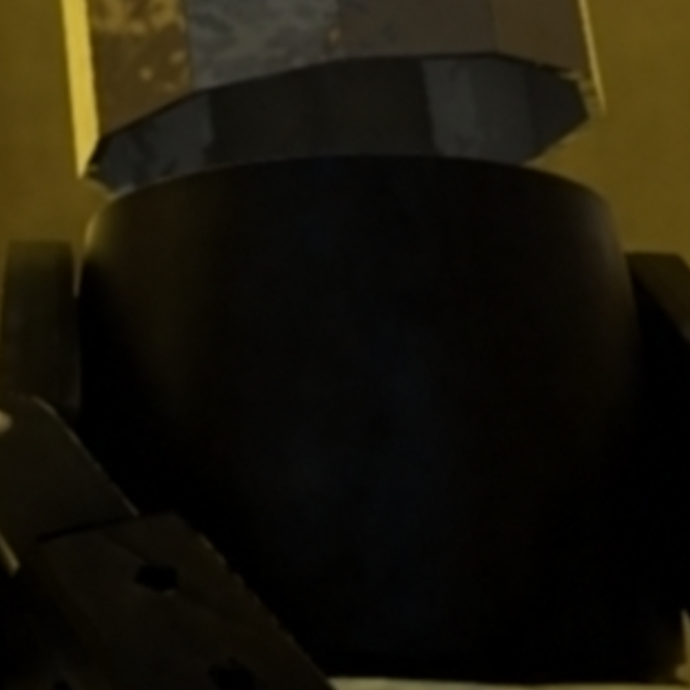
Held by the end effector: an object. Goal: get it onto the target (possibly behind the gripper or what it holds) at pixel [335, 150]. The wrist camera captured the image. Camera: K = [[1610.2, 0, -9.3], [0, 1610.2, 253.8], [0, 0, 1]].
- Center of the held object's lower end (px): [341, 224]
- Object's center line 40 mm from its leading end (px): [353, 634]
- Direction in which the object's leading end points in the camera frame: [0.02, -0.97, 0.23]
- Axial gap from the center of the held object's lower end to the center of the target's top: 5.8 mm
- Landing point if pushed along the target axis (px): [334, 169]
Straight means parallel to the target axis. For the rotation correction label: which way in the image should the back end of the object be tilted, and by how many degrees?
Right, 6°
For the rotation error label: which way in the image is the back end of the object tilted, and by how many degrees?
Left, 6°
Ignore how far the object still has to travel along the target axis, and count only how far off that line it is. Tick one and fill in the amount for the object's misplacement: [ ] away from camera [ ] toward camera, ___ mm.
Away from camera, 6.2 mm
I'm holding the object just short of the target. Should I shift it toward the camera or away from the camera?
I should shift it toward the camera.
